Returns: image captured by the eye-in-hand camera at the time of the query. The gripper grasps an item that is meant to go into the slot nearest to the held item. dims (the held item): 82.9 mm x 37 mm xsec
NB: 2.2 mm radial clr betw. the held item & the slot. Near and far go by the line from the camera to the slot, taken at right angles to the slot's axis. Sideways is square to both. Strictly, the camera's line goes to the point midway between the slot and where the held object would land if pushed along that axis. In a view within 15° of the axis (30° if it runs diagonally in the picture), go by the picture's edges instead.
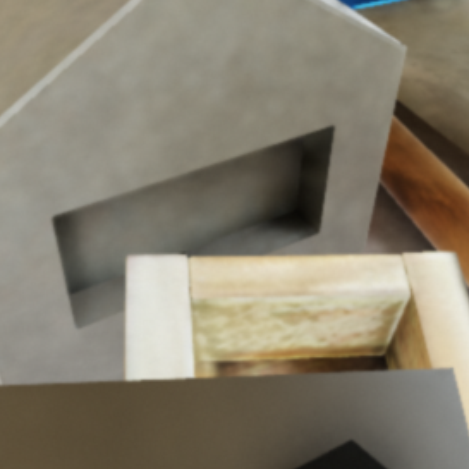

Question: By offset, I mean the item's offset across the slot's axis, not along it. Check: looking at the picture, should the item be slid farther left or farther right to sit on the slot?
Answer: Farther left
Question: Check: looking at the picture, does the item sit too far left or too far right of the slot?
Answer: Too far right
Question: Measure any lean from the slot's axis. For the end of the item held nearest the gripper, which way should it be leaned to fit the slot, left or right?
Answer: right
